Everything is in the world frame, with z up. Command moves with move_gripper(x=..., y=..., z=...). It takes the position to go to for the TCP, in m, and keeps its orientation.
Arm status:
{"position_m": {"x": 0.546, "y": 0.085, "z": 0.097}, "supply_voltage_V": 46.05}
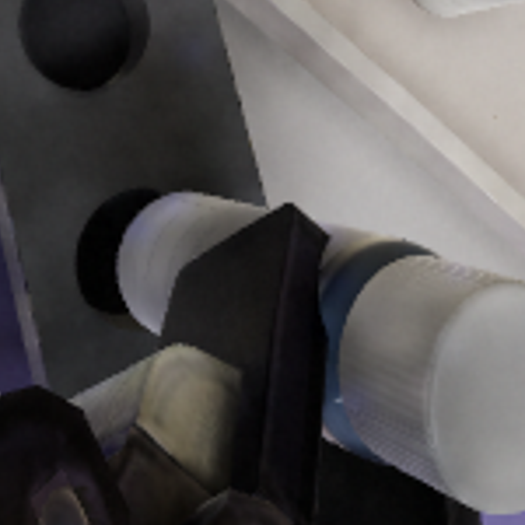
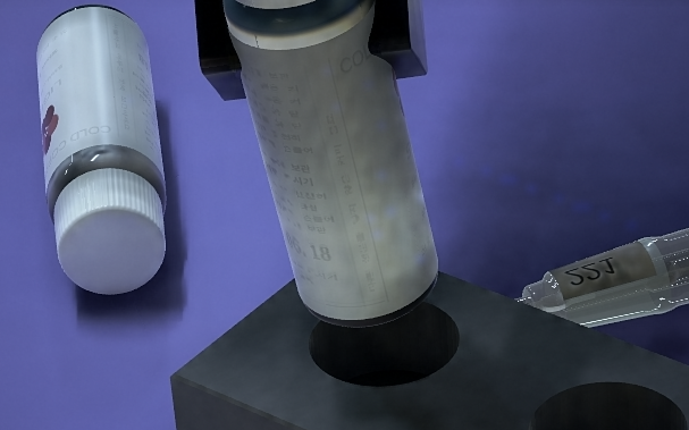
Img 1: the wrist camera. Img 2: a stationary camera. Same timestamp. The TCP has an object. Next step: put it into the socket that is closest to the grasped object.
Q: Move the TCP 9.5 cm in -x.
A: move_gripper(x=0.451, y=0.085, z=0.097)

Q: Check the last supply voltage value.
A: 46.05 V
